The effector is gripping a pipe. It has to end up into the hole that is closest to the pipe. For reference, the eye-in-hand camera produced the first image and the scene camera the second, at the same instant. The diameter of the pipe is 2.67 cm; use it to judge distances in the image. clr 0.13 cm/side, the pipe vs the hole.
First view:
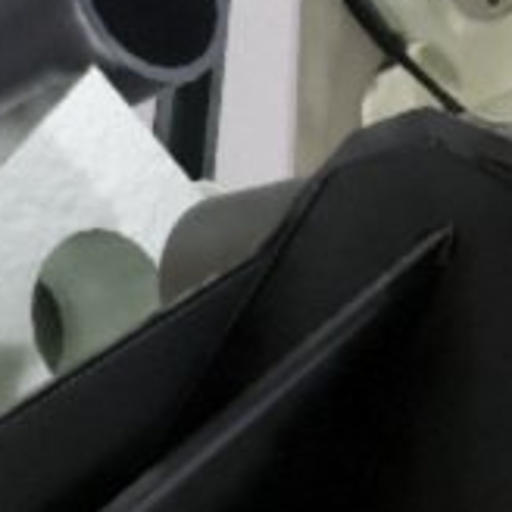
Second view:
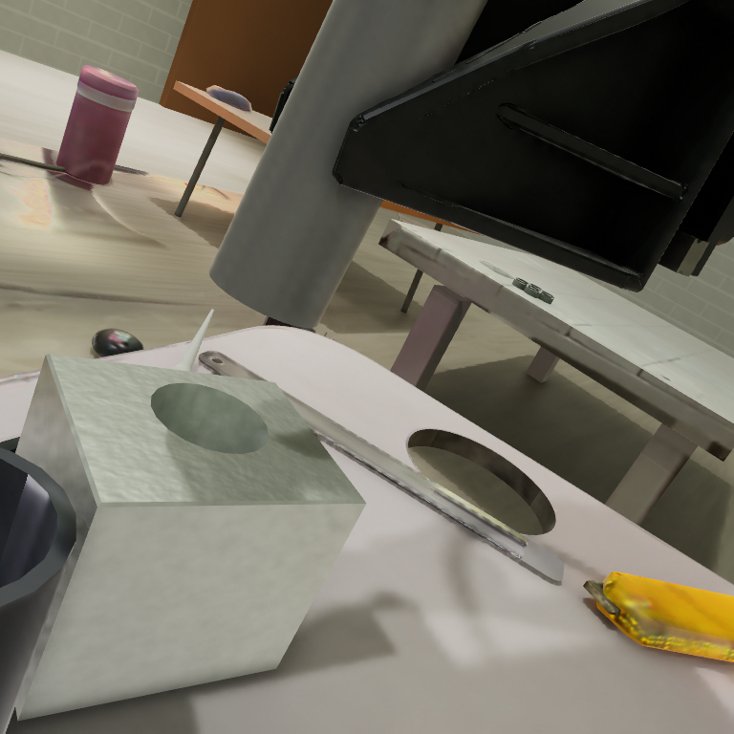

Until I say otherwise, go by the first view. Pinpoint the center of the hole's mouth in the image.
[105, 313]
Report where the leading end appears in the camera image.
[232, 286]
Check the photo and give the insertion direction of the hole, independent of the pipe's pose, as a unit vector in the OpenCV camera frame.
[-0.63, 0.30, 0.72]
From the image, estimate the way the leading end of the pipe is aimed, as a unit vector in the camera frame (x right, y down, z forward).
[-0.60, 0.24, 0.76]
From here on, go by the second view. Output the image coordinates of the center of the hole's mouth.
[211, 416]
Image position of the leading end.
[265, 297]
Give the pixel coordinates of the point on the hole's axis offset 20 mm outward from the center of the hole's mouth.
[241, 345]
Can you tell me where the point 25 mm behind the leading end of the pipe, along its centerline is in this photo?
[314, 196]
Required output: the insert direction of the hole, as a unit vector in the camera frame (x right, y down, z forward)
[-0.42, 0.84, 0.33]
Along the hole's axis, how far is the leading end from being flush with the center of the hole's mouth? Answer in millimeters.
33.2 mm
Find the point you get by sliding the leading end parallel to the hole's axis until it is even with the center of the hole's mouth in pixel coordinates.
[214, 417]
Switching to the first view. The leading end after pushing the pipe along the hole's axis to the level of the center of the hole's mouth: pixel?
[102, 314]
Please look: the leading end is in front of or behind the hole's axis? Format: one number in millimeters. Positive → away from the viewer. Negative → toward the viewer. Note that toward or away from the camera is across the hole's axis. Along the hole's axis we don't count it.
-0.6
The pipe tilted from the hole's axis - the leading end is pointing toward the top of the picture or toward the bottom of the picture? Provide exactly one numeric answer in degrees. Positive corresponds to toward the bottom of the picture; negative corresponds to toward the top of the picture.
-3
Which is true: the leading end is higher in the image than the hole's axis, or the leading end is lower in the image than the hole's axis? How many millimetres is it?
0.0 mm
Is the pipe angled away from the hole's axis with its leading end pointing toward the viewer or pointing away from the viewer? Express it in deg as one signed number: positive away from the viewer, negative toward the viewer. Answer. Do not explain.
+3
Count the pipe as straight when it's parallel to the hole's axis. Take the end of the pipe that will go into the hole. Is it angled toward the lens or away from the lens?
Away from the lens
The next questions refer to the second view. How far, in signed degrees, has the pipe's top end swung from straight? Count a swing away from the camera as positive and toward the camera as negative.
+3°
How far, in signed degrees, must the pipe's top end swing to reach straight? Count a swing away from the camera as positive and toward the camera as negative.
-3°
